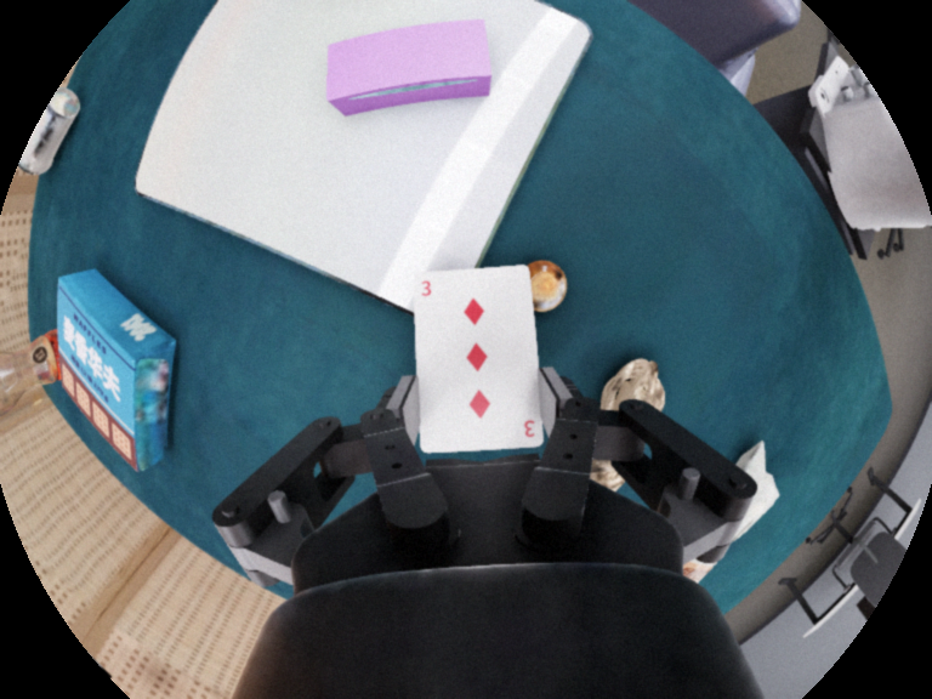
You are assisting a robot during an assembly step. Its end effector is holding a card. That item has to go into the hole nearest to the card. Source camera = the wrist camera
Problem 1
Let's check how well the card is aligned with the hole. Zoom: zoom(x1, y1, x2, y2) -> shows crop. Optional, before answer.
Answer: zoom(130, 10, 680, 560)
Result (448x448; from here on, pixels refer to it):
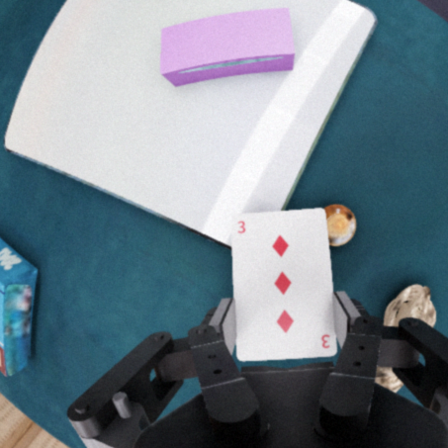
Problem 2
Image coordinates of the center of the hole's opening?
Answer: x=230, y=64
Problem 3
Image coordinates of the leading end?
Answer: x=278, y=210
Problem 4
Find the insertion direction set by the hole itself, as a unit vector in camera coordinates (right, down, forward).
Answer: [-0.08, -0.95, -0.31]
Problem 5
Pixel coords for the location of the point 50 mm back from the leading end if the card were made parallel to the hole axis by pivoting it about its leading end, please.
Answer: x=283, y=288
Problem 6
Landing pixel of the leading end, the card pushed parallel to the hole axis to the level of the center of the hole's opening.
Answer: x=265, y=58
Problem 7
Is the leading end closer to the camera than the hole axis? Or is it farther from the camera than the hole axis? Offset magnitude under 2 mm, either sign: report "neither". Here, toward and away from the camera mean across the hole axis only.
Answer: closer
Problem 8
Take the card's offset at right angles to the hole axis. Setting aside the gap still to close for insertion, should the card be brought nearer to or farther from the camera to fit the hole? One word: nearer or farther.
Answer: farther
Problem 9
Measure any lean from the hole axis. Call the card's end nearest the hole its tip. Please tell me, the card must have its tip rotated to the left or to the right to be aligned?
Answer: To the left.
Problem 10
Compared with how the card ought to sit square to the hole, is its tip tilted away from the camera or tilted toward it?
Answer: Away from the camera
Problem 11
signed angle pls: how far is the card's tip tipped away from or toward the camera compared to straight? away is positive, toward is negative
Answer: +25.5°
